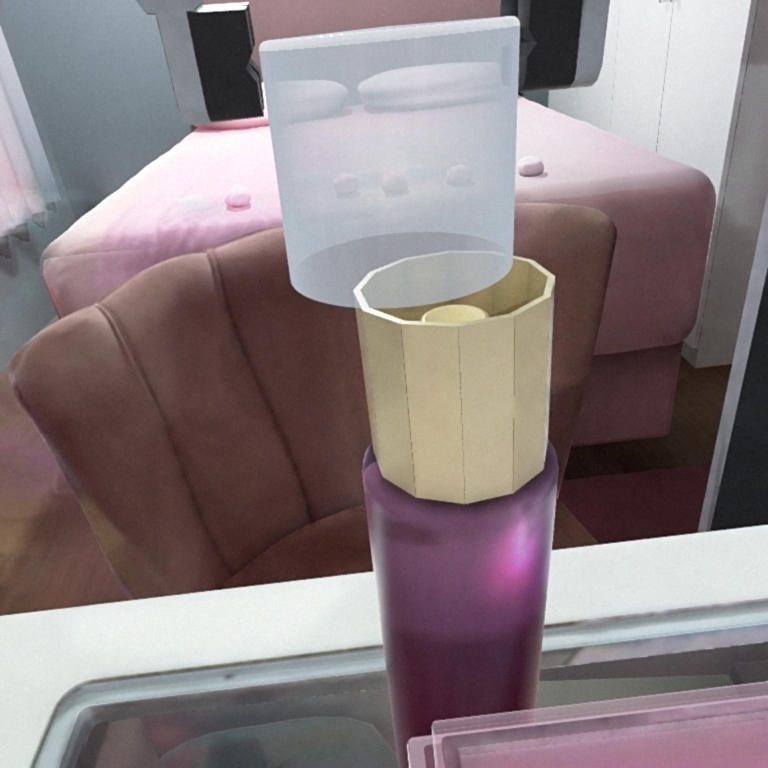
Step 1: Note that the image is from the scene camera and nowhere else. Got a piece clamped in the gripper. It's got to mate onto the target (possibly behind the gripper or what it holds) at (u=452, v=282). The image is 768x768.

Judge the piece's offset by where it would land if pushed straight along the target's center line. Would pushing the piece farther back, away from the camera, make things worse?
Yes
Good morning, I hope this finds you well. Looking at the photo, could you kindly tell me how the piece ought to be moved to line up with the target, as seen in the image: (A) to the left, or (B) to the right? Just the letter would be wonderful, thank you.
B
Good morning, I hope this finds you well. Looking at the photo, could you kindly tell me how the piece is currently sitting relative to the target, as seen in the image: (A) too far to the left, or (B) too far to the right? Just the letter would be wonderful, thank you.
A
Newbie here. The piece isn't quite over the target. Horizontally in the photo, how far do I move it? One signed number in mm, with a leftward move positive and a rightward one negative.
-11.2 mm
